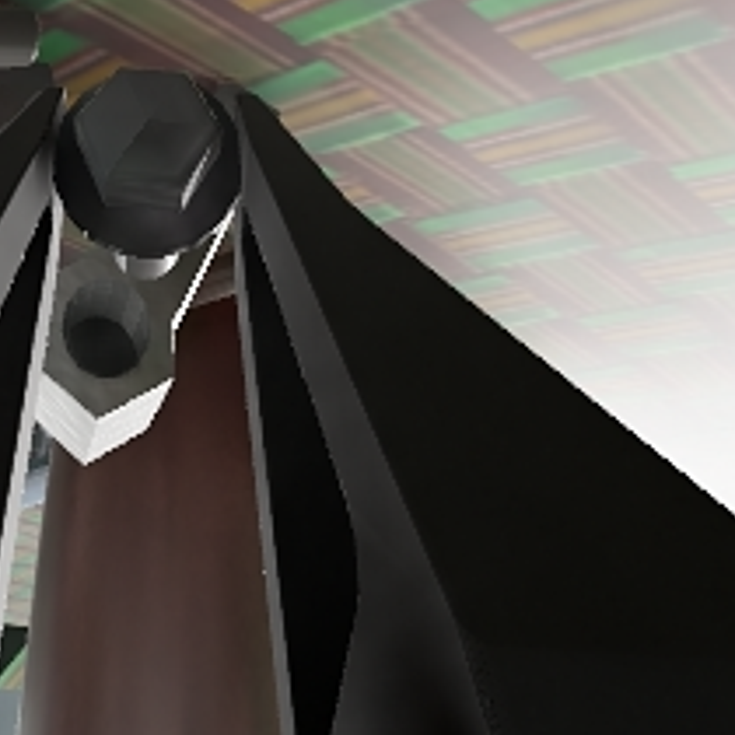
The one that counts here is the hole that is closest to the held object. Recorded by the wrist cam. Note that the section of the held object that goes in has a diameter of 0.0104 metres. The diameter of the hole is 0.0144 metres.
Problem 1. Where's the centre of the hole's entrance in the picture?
[106, 325]
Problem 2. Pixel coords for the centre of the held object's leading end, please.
[145, 246]
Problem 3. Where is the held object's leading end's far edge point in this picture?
[154, 213]
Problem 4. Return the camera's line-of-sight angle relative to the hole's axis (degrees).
15°
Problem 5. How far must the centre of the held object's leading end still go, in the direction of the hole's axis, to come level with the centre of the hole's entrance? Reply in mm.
Can't tell exactly from nearly end-on: roughly 6 to 22 mm. A look from the side would settle it.
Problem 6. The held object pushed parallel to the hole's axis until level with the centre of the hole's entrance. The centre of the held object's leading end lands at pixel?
[135, 281]
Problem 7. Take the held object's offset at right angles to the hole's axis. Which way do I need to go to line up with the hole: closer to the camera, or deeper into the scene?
Closer to the camera.
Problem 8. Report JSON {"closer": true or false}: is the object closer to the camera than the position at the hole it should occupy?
{"closer": false}
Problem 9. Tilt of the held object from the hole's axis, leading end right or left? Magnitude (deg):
right, 6°
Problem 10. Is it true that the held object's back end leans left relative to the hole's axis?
yes
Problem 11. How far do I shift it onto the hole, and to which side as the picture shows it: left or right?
2.6 mm to the left
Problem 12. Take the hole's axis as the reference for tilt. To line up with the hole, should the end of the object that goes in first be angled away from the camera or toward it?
away
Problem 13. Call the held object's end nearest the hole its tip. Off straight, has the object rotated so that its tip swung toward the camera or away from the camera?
Toward the camera
